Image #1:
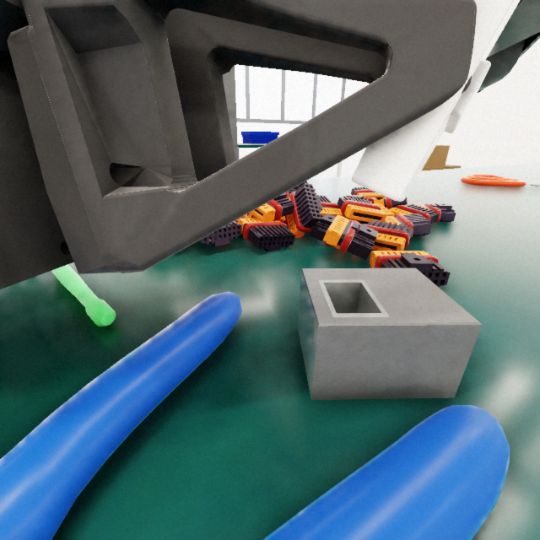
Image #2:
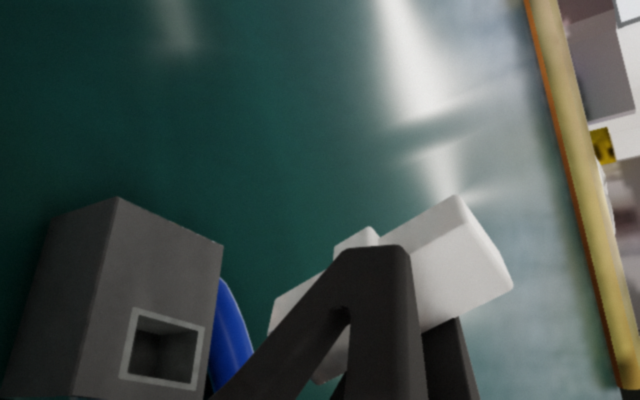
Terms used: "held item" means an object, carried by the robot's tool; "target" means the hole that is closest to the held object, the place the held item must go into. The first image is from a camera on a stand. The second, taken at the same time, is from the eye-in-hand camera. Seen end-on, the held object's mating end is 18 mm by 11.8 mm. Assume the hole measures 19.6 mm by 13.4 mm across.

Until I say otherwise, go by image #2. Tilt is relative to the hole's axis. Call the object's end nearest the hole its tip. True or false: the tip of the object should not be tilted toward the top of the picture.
False

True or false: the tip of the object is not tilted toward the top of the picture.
True

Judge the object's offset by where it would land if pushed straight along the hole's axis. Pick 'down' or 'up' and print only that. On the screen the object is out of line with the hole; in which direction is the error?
down

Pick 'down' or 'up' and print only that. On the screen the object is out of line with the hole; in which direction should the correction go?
up

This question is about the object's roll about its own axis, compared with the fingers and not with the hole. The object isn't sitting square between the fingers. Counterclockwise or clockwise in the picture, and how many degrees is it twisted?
Clockwise, 16°

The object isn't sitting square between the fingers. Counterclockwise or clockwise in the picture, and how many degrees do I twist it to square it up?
Counterclockwise, 16°

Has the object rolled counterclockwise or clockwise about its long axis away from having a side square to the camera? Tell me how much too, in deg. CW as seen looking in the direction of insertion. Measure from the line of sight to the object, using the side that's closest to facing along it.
33° counterclockwise

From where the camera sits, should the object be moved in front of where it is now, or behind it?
in front

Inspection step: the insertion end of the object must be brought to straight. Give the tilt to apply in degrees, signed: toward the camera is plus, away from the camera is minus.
-5°

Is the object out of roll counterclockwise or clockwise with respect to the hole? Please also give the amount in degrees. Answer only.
31° clockwise

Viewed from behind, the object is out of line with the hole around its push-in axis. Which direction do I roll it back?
Counterclockwise

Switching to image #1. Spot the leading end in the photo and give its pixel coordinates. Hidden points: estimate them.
[378, 192]

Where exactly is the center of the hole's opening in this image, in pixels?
[350, 296]

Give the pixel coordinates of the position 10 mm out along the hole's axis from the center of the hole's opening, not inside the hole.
[354, 268]

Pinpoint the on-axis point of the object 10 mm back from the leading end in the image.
[400, 152]

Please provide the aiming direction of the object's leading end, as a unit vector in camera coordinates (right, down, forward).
[-0.36, 0.85, 0.39]

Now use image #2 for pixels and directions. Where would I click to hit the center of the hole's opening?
[165, 350]

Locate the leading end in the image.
[293, 343]

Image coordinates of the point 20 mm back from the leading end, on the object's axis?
[367, 303]

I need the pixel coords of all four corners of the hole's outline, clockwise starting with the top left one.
[138, 314], [198, 331], [190, 384], [127, 373]

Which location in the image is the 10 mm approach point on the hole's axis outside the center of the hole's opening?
[194, 348]

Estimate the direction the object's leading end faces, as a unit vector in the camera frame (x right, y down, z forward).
[-0.80, 0.51, 0.32]

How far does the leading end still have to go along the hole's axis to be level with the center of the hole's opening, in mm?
34.1 mm

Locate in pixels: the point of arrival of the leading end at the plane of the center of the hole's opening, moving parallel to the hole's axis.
[187, 351]

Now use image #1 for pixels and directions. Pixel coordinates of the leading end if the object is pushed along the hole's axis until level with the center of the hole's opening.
[359, 308]

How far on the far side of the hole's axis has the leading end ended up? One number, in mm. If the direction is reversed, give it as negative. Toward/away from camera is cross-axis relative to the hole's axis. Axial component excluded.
-6.4

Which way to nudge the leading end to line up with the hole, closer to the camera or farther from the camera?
Farther
